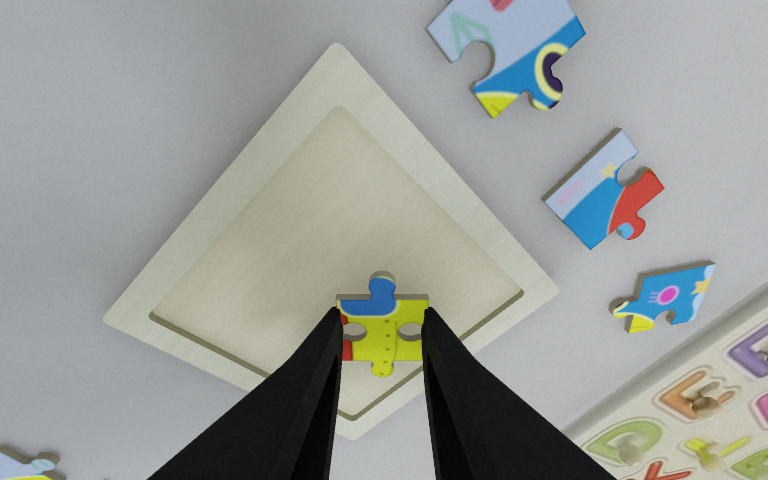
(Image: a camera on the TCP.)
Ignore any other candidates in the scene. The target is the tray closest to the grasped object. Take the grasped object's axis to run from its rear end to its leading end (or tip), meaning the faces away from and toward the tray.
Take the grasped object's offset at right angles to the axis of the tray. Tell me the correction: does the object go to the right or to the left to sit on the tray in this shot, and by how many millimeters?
To the left, 10.7 millimeters
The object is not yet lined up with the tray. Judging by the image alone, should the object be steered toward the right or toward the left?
Toward the left
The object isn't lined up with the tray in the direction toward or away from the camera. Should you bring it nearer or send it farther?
Nearer
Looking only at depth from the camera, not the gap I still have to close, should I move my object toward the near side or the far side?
Toward the near side.
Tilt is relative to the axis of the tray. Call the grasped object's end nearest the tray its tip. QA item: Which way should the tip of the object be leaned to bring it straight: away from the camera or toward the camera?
The tip should be leaned 4° away from the camera.
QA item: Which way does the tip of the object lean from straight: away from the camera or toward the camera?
The tip leans 4° toward the camera.
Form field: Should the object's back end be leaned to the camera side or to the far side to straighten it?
The back end should be leaned 4° to the camera side.
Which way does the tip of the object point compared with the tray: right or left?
Right
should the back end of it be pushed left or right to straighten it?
right
